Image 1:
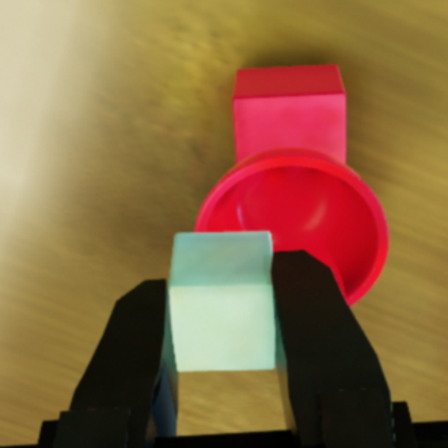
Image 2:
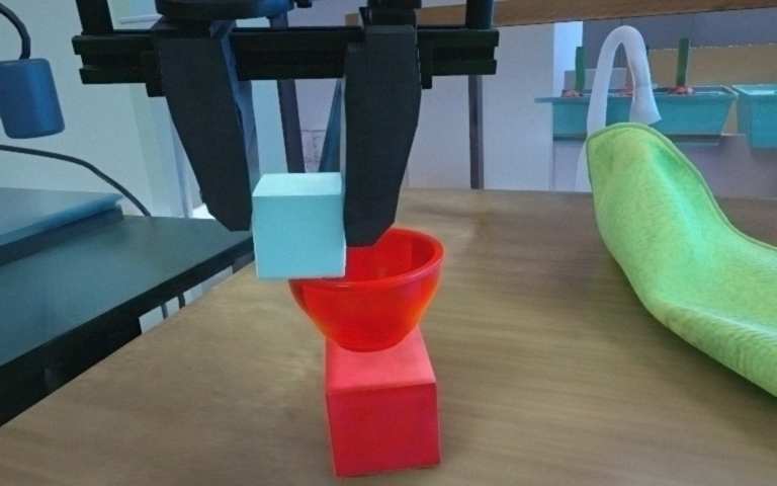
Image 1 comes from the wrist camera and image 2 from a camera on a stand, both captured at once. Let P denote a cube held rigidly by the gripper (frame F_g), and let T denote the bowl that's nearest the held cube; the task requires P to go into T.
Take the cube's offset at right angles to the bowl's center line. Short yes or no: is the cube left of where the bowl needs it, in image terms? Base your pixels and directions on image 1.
Yes
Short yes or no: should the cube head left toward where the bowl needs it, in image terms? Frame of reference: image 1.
No
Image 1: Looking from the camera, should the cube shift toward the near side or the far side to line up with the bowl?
Near side
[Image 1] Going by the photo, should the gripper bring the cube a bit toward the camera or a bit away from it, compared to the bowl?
A bit toward the camera, 7.6 mm.
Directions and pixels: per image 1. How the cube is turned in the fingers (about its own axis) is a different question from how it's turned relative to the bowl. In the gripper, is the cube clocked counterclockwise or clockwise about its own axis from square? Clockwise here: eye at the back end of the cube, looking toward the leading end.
Clockwise
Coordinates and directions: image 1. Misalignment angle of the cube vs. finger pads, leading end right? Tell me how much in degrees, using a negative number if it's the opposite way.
-0.3
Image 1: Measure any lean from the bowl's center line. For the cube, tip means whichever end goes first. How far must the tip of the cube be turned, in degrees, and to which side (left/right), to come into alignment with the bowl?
3.4 degrees, right
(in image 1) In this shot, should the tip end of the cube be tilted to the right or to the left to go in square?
It should be tilted to the right.
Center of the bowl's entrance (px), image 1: (290, 245)
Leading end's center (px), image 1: (223, 271)
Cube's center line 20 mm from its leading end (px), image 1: (223, 321)
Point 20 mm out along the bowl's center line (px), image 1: (292, 292)
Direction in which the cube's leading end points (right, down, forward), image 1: [-0.01, -0.46, 0.89]
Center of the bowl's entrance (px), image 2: (362, 252)
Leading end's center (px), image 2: (304, 263)
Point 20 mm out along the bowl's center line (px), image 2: (356, 186)
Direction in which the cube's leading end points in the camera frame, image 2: [0.01, 0.94, 0.34]
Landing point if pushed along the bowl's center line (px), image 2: (305, 266)
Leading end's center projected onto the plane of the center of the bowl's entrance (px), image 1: (224, 269)
